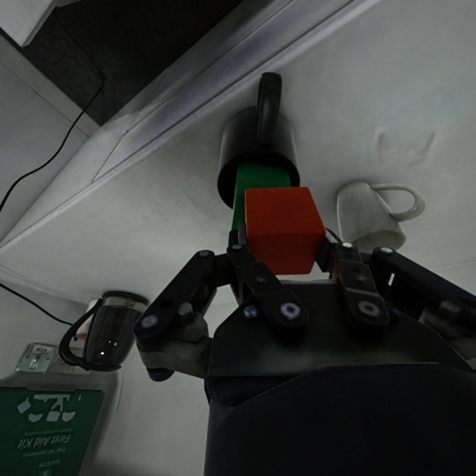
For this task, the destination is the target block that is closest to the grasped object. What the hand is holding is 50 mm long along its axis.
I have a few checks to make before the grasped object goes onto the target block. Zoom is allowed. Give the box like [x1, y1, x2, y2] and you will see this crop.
[190, 100, 390, 300]
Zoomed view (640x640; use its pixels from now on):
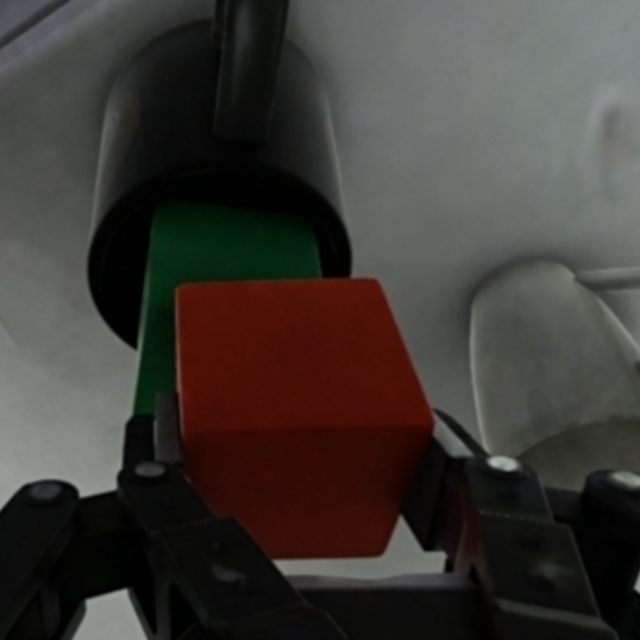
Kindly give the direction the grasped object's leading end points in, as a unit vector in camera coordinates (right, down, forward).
[0.00, -0.74, 0.67]
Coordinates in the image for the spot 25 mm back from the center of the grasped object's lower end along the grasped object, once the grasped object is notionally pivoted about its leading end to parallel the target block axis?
[273, 428]
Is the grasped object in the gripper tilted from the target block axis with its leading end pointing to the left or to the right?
Left
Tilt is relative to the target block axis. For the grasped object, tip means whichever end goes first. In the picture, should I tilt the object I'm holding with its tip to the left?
No
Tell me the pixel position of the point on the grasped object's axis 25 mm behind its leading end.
[280, 421]
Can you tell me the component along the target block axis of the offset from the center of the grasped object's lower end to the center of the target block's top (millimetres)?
4.3 mm
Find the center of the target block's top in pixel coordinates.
[222, 379]
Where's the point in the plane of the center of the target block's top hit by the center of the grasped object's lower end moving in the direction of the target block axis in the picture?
[267, 343]
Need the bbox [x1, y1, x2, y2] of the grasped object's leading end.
[175, 275, 379, 419]
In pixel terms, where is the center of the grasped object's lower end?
[268, 354]
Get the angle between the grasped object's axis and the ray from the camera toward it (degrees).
42 degrees
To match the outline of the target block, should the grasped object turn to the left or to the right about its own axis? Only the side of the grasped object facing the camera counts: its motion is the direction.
Right
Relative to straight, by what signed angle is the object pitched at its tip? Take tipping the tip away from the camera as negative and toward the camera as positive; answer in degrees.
-6°
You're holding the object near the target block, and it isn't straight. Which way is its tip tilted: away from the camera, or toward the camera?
away
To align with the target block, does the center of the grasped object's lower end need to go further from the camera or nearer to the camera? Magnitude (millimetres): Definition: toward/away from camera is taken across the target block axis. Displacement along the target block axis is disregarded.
Further, 14.2 mm
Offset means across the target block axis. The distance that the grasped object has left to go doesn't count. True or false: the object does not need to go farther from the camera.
False
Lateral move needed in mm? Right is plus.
-13.2 mm
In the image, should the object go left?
Yes
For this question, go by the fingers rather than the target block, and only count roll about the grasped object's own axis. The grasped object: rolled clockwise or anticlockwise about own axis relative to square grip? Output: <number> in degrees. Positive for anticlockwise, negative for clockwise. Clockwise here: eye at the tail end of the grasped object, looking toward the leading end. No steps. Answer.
1
